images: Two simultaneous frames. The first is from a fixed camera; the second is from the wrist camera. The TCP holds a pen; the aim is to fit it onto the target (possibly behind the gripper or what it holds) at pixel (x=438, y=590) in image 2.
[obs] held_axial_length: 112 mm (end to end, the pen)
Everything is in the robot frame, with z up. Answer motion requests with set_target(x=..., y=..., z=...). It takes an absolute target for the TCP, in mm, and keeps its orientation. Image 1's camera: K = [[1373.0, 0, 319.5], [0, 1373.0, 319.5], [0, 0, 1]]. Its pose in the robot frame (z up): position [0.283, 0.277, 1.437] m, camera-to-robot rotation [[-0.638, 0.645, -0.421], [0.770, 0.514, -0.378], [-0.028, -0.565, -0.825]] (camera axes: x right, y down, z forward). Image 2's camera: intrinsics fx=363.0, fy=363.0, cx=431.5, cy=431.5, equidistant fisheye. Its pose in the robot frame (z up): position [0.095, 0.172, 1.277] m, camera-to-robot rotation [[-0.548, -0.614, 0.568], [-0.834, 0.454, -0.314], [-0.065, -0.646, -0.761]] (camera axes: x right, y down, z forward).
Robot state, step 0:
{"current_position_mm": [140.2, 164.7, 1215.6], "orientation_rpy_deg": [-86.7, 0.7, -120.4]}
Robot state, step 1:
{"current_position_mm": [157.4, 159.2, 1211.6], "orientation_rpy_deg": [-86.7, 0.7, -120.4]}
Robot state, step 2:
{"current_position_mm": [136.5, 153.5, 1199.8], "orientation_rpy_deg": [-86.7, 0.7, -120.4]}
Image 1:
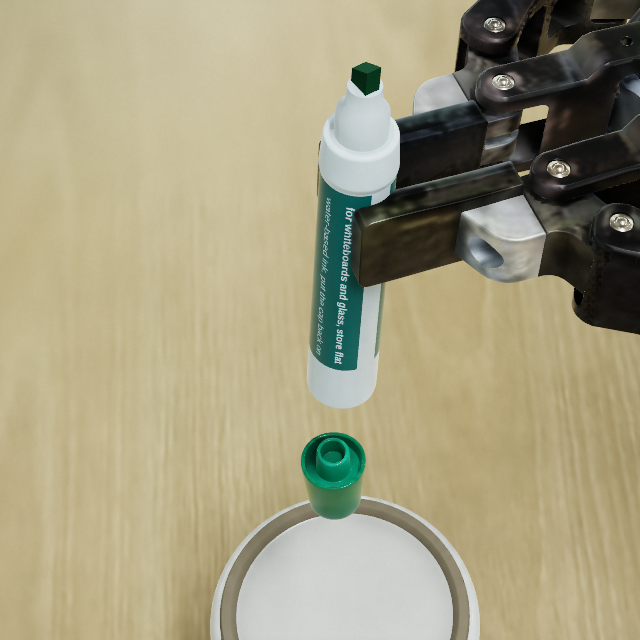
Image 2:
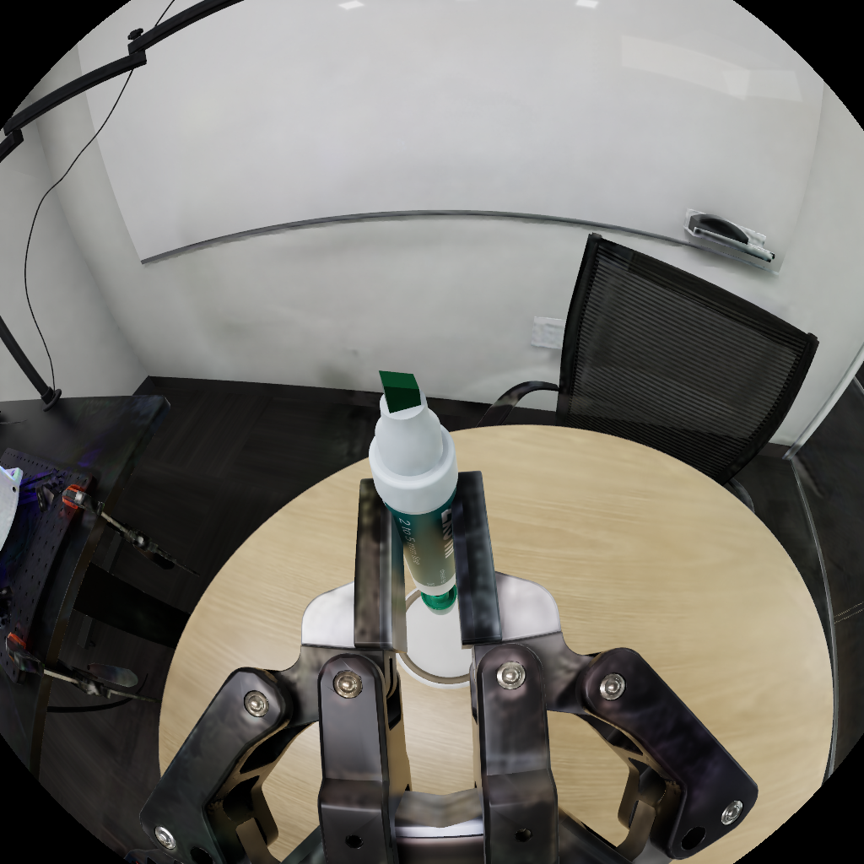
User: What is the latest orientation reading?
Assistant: [-86.7, 0.7, -120.4]
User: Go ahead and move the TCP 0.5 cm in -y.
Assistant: set_target(x=136.5, y=148.5, z=1199.8)
